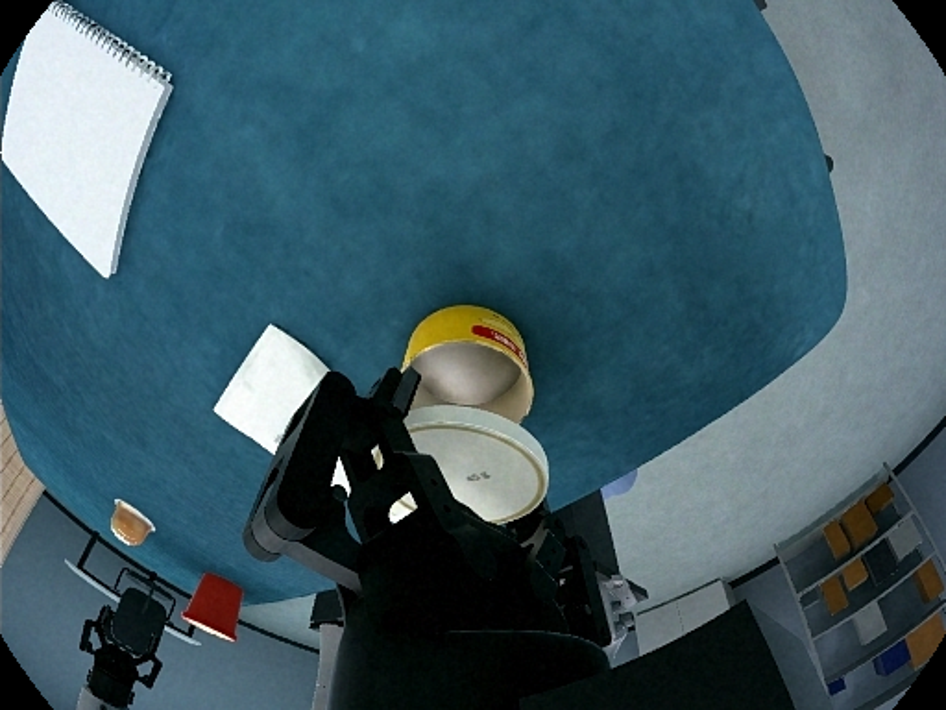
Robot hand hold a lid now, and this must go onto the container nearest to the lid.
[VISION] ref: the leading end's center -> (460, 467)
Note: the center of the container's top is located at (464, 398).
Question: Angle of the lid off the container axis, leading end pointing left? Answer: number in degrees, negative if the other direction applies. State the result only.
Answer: -6

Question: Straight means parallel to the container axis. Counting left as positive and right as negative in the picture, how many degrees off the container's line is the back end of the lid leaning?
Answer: 6°

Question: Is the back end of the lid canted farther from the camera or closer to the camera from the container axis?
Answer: farther
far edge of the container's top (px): (461, 445)
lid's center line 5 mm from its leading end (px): (458, 476)
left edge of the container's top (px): (395, 394)
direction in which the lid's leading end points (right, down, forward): [0.11, -0.58, 0.80]
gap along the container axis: 45 mm
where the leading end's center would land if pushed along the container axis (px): (463, 400)
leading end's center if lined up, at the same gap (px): (460, 465)
